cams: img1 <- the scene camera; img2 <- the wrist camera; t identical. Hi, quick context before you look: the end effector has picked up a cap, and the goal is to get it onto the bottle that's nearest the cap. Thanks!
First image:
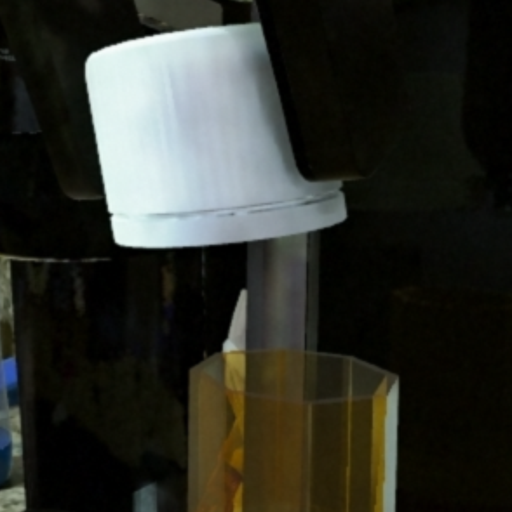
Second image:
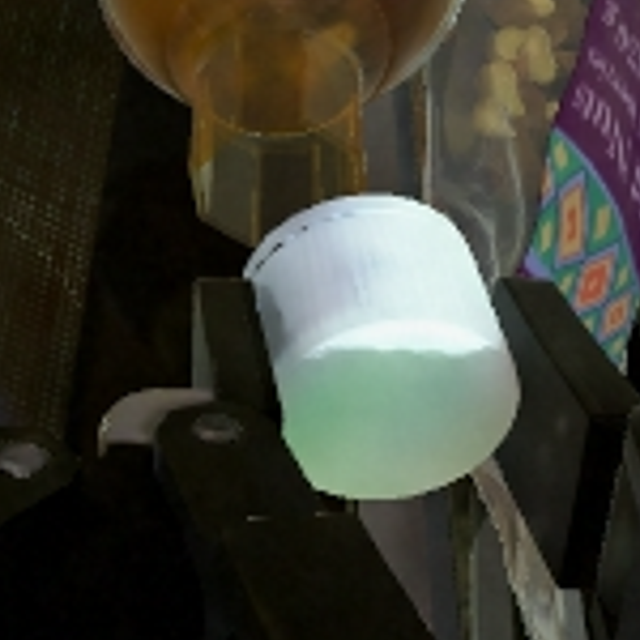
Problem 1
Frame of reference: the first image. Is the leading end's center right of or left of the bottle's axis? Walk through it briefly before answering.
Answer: Leading end at (228, 228), bottle at (292, 372)
Gap along the axis ≈ 17.7 mm
Pushed straight on, it lands at (227, 358)
Its miss has a component of 66.1 px left
Scale that way ≈ 7.77 px/mm
Offset = 66.1 / 7.77 = 8.5 mm
Answer: left
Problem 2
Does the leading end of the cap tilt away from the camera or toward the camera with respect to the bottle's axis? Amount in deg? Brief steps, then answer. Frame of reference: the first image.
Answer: If it were straight, the cap would be seen about 85° from end-on
It's seen about 82° from end-on
Its back end leans 85 - 82 = 3° toward the camera, so its leading end points away from the camera
Answer: away, 3°
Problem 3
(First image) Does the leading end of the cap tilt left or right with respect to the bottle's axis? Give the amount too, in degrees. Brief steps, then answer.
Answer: Leading end at (228, 228)
20 mm back along its center line: (212, 78)
If it were straight, that would be at (231, 78)
The difference has a component of 18.4 px left
At about 7.61 px/mm, that's 18.4 / 7.61 = 2.4 mm
Its back end leans asin(2.4 / 20) = 7° that way, so its leading end points right
Answer: right, 7°
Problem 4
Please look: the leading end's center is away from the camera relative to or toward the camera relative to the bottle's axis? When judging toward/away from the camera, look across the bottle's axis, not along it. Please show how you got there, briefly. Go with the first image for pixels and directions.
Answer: The first image: leading end at (228, 228), bottle at (292, 372)
The second image: leading end at (355, 287), bottle at (278, 187)
Let g be the gap along the axis, d the offset away from the first image's camera, and s the offset to the right in the first image
s ≈ -8.5 mm
In the first image it looks 18.4 mm out along the axis: 0.96 g + 0.26 d + 0.01 s = 18.4
In the second image it looks 13.1 mm out along the axis: 0.67 g + 0.68 d + 0.3 s = 13.1
Solving: g = 17.8 mm, d = 5.5 mm
Answer: away
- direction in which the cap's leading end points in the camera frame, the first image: [0.12, 0.99, 0.09]
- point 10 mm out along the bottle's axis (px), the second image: (278, 237)
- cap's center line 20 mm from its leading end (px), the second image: (376, 396)
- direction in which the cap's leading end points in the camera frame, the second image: [0.03, -0.64, 0.77]
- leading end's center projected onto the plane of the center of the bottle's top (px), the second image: (350, 195)
